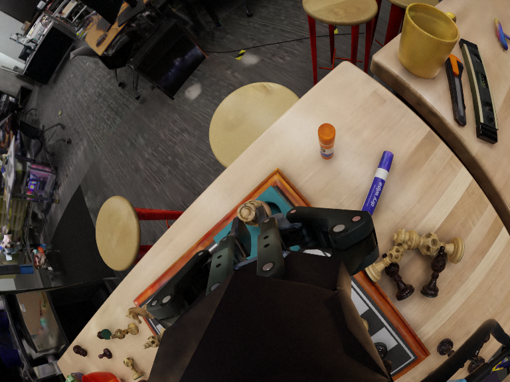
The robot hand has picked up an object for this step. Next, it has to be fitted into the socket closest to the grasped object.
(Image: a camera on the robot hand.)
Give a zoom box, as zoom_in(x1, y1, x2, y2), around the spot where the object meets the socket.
zoom_in(180, 150, 290, 260)
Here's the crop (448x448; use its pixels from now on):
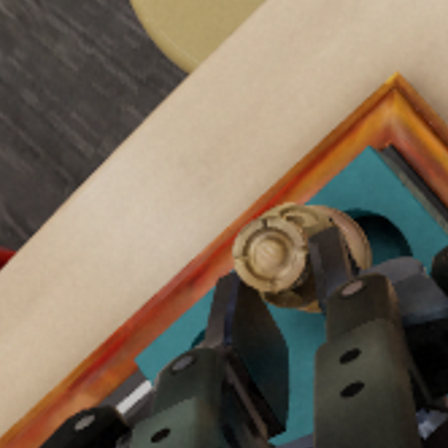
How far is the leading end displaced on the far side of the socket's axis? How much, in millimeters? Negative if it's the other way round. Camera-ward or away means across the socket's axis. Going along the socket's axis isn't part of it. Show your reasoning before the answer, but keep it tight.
Leading end at (318, 259), socket at (357, 265)
Gap along the axis ≈ 7.6 mm
Pushed straight in, it lands at (326, 260)
Its miss has a component of 31.4 px away from the camera
Scale that way ≈ 3.33 px/mm
Offset = 31.4 / 3.33 = 9.4 mm
Answer: +9.4
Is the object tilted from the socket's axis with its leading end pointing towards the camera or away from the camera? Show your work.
If it were straight, the object would be seen about 17° from end-on
It's seen about 8° from end-on
Its rear end leans 17 - 8 = 9° towards the camera, so its leading end points away from the camera
Answer: Away
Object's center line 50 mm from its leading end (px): (288, 253)
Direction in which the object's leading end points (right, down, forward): [0.15, 0.12, 0.98]
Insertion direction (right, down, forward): [0.31, 0.14, 0.94]
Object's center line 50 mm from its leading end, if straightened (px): (254, 249)
